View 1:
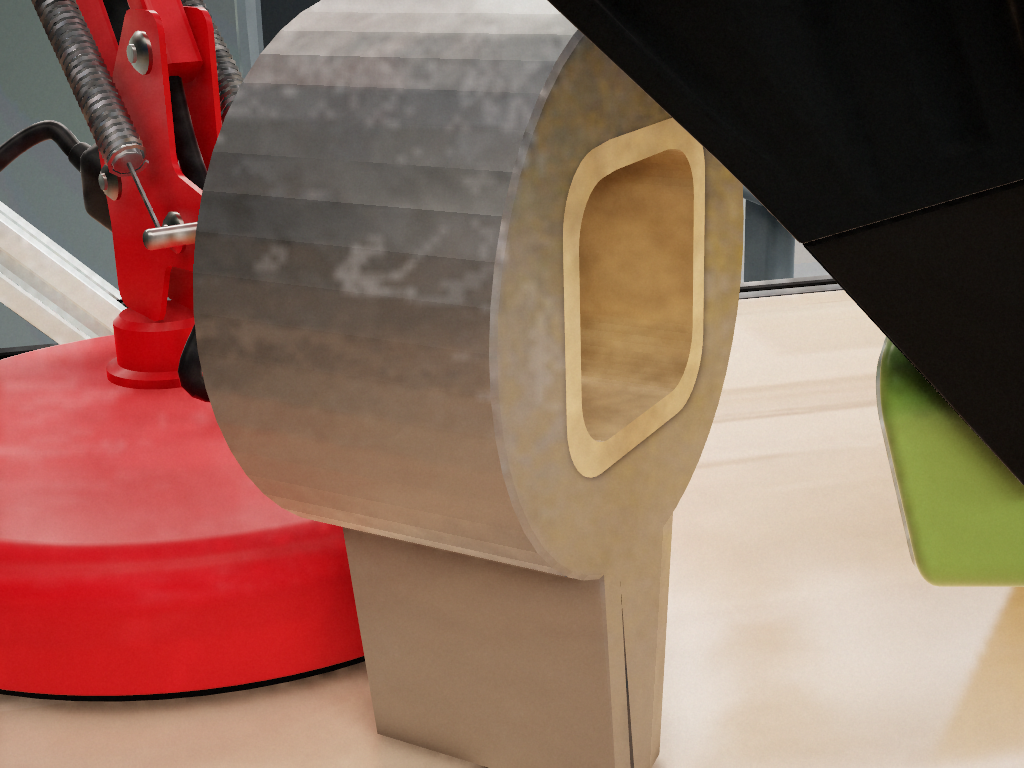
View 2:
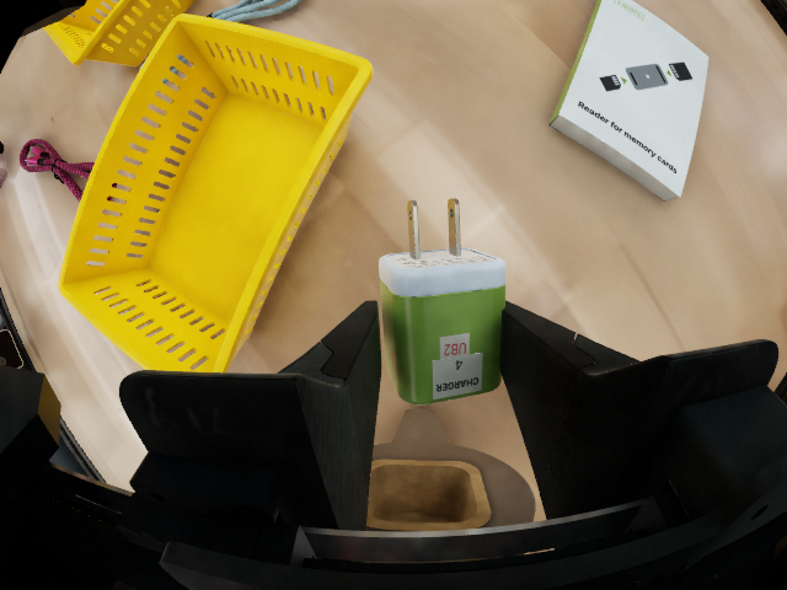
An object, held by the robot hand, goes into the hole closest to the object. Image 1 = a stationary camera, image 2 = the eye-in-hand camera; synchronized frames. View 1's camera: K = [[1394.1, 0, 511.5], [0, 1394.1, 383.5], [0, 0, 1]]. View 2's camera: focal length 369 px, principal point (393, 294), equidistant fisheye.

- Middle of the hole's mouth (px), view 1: (641, 292)
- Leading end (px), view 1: (914, 416)
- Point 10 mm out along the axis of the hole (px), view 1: (713, 300)
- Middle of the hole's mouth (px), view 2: (420, 490)
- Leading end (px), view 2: (441, 378)
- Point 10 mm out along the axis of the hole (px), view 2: (422, 465)
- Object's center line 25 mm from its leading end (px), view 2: (440, 304)
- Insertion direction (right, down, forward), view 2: [-0.02, 1.00, 0.08]
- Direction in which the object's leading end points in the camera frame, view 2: [0.06, 0.96, 0.26]
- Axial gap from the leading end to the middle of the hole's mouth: 37.2 mm
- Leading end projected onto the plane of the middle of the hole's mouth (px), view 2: (435, 475)
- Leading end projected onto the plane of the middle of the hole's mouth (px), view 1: (625, 375)
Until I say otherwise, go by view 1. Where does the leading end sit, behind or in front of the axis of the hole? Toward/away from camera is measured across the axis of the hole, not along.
In front
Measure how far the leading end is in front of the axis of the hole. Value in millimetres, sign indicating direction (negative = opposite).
1.7
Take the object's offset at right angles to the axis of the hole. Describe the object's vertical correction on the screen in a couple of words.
Move it up
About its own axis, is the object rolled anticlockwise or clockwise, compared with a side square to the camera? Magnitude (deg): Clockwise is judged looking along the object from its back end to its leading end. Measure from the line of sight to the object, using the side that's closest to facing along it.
Anticlockwise, 33°
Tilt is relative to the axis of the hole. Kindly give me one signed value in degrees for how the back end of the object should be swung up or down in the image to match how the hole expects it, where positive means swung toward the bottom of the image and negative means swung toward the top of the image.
+12°
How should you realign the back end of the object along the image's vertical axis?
Tilt it down
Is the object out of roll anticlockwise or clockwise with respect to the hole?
Anticlockwise
